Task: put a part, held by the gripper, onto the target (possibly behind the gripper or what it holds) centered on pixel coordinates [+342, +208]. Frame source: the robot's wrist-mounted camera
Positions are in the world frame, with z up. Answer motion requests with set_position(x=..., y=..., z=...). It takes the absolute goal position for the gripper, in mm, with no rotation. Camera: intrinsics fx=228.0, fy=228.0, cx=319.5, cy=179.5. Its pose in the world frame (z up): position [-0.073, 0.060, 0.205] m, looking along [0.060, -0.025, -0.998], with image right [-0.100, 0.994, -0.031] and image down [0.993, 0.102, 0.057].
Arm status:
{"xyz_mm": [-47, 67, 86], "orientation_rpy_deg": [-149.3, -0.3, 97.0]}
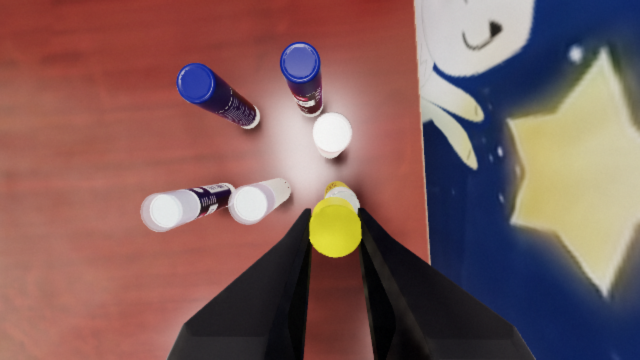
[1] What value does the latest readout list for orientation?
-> [-149.3, -0.3, 97.0]
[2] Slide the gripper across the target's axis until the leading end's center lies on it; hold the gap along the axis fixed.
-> set_position(x=-50, y=73, z=86)
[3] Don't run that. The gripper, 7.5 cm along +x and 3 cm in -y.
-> set_position(x=28, y=37, z=86)
